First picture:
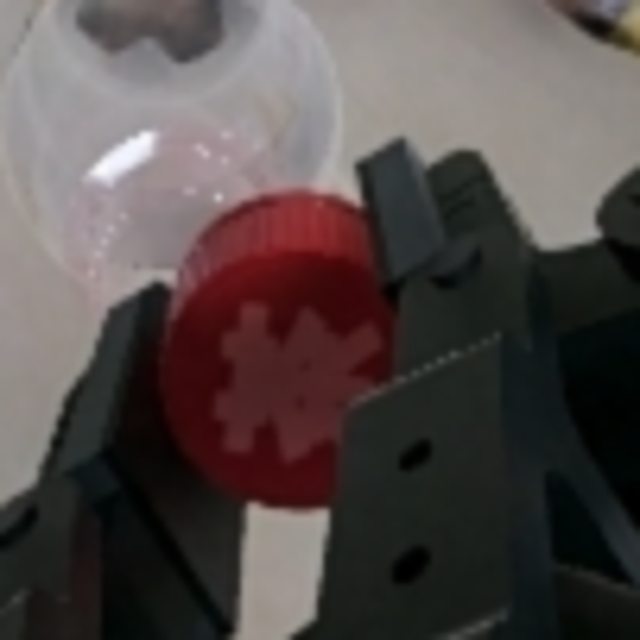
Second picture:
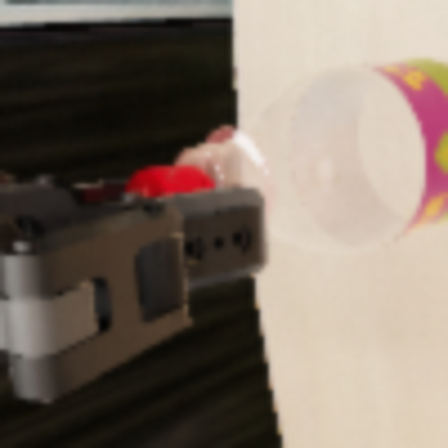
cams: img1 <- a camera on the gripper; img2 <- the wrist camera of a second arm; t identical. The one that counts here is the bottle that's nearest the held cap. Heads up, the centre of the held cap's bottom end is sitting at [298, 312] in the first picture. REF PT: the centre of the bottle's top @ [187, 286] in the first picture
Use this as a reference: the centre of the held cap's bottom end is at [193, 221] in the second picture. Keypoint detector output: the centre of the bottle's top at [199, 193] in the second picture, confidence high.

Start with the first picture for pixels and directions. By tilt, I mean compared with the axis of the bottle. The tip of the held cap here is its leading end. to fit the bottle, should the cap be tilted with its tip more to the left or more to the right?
left
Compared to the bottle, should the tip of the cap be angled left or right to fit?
Left.
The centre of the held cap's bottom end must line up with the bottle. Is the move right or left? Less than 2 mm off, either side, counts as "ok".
Left
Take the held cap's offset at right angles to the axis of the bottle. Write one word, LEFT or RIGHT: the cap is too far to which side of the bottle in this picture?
RIGHT
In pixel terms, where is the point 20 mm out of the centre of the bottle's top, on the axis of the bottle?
[194, 368]
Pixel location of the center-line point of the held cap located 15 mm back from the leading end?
[299, 380]
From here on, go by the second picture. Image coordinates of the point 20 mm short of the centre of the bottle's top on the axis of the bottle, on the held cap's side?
[149, 205]
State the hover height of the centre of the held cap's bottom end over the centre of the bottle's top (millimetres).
14.0 mm
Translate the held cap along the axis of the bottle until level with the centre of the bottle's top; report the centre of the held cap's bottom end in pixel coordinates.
[228, 211]
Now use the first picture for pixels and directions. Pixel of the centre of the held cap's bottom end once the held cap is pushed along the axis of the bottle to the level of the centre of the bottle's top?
[284, 261]
